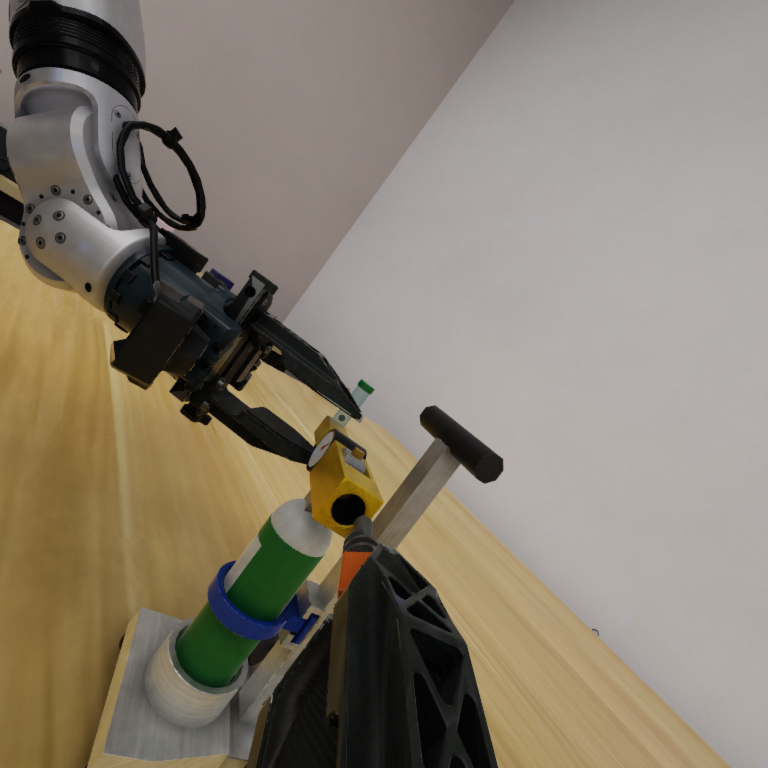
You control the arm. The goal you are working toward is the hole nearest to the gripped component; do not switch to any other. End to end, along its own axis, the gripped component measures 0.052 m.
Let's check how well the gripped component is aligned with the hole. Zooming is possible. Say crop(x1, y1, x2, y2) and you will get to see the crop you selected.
crop(320, 470, 430, 580)
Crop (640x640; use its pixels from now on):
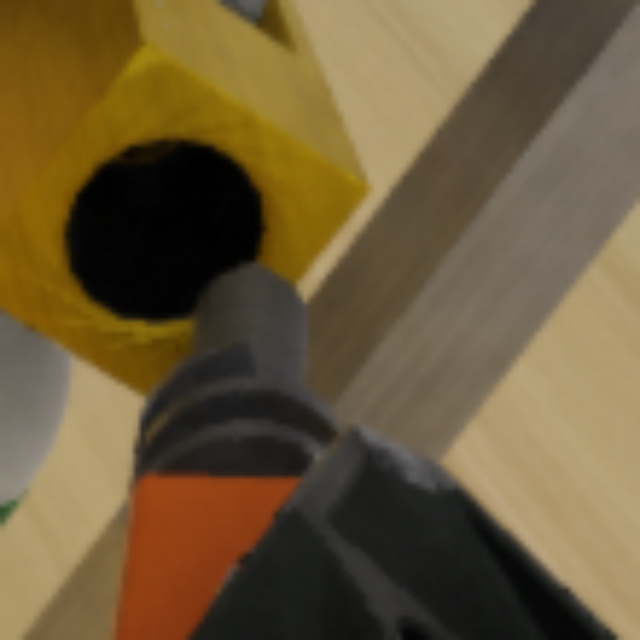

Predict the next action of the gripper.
Tilt the gripped component's back end 11° to the right, pivoting on its leading end. Shift the gripped component 4.7 mm to the left and 2.4 mm toward the viewer. Then slide it straight in.

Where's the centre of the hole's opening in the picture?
(167, 234)

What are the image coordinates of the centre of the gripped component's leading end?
(254, 278)

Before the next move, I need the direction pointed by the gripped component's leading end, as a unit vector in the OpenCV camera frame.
[0.00, -0.27, 0.96]

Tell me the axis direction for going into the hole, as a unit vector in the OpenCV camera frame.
[-0.18, -0.21, 0.96]

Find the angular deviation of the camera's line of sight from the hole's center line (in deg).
29°

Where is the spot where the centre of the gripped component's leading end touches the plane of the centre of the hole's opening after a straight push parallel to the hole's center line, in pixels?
(246, 248)
